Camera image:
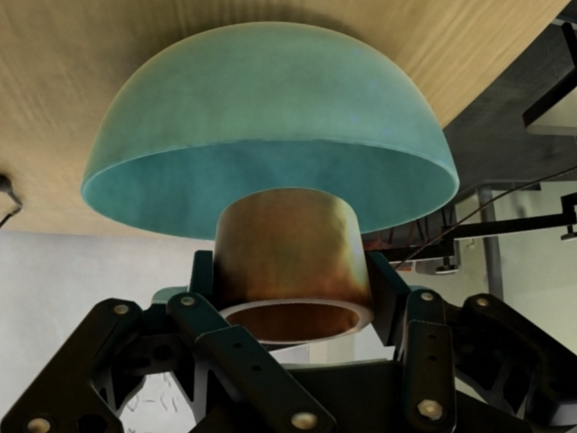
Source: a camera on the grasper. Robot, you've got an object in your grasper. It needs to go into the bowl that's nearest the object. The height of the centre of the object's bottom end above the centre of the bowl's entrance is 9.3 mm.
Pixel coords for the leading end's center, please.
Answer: (286, 223)

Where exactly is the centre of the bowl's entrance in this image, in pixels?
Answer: (270, 211)

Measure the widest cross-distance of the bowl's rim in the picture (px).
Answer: 369 px

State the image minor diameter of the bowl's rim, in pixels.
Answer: 99 px

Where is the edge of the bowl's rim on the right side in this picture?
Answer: (443, 203)

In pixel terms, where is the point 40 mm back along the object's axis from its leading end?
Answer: (289, 315)

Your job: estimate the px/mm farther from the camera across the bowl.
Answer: 0.5

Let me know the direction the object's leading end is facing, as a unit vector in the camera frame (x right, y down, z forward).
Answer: [0.06, -0.80, 0.60]

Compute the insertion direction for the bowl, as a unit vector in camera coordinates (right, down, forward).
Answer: [0.02, -0.94, 0.33]

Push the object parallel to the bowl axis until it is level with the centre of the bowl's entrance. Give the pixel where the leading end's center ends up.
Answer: (286, 202)

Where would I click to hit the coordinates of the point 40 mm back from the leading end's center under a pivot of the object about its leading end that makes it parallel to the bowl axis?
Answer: (288, 319)

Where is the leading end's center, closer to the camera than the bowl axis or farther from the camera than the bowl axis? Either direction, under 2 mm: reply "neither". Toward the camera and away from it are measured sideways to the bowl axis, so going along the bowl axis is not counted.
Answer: Closer

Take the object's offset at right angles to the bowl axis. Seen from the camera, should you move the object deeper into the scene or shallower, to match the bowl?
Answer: Deeper

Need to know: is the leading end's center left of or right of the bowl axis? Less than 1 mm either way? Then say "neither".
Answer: Right

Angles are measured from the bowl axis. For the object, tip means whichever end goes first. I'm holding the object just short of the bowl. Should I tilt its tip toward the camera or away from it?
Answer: Toward the camera.

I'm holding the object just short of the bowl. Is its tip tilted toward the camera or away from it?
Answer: Away from the camera.
